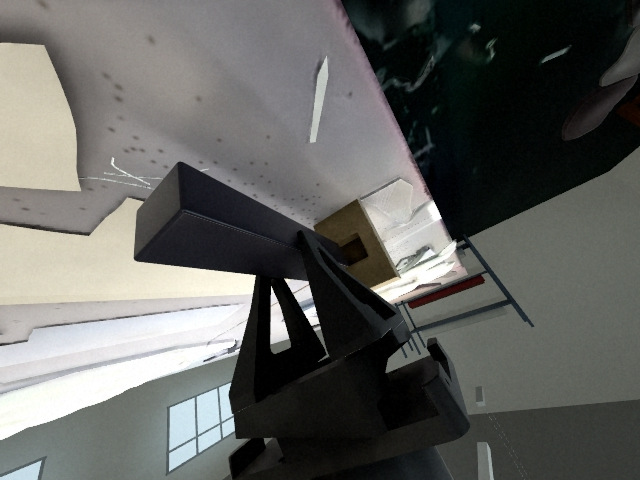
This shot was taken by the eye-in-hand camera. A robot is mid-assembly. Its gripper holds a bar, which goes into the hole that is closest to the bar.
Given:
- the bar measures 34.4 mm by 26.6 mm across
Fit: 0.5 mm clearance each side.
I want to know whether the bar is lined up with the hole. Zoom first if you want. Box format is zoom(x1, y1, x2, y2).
zoom(240, 160, 430, 350)
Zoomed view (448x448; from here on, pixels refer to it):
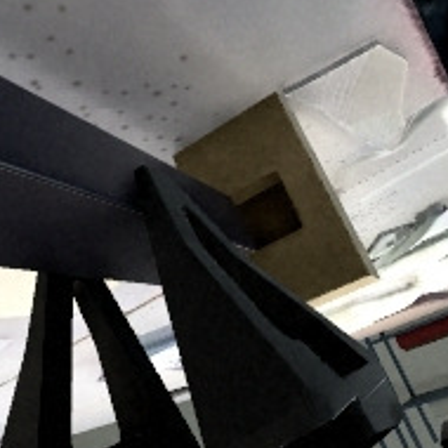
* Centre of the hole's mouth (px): [252, 217]
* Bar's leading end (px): [211, 243]
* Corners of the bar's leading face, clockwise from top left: [169, 236], [231, 195], [259, 250], [191, 290]
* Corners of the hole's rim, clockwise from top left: [207, 207], [276, 169], [304, 227], [229, 264]
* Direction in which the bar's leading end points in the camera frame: [0.50, 0.24, 0.83]
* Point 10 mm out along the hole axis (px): [243, 212]
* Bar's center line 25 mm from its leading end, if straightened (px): [181, 233]
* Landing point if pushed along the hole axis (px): [218, 245]
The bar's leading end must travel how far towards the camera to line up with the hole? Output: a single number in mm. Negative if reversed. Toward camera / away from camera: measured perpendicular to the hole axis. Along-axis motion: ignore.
10.6
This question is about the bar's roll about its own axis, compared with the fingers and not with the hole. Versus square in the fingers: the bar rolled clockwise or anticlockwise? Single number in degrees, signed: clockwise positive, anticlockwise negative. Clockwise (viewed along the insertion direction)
2.0
